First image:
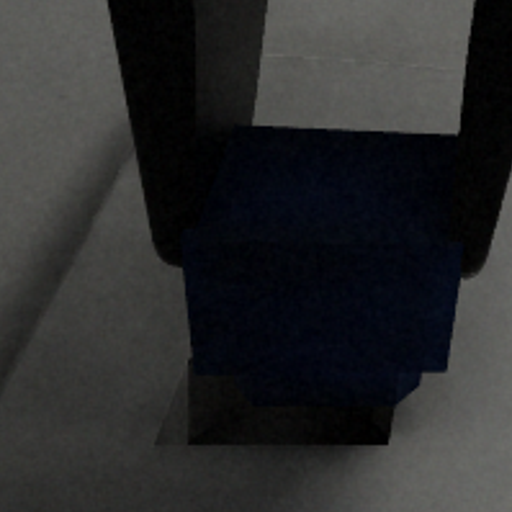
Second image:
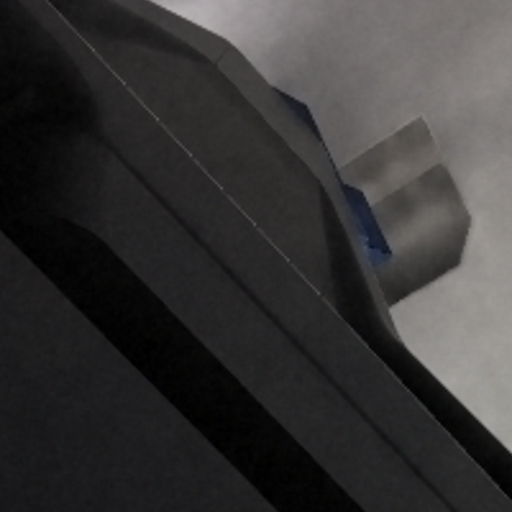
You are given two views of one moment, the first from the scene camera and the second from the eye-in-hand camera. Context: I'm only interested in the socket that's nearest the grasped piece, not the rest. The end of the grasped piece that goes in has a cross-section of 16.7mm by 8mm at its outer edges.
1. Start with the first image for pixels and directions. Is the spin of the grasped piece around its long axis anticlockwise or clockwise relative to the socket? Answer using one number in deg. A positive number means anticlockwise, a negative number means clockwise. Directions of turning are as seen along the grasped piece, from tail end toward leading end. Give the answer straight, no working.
1
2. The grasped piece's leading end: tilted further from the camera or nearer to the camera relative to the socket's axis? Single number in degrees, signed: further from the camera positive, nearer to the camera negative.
6
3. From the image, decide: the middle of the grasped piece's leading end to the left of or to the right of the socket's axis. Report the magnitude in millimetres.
right, 4 mm
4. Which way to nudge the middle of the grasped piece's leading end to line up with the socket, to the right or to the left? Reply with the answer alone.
left
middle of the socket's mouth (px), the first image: (288, 389)
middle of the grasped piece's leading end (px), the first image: (332, 367)
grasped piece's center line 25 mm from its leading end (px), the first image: (337, 189)
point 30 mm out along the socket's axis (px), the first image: (296, 145)
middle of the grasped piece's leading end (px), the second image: (284, 268)
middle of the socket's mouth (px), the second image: (345, 248)
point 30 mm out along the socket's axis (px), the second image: (145, 197)
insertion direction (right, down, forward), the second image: [0.56, 0.15, 0.82]
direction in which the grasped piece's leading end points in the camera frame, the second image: [0.59, 0.24, 0.77]
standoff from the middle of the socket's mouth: 3 mm
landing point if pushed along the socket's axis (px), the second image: (304, 272)
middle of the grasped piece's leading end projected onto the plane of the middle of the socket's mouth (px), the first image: (331, 390)
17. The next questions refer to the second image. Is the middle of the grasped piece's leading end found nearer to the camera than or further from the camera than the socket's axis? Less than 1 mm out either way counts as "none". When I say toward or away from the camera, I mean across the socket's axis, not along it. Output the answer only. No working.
further
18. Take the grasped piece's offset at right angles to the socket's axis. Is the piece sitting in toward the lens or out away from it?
out
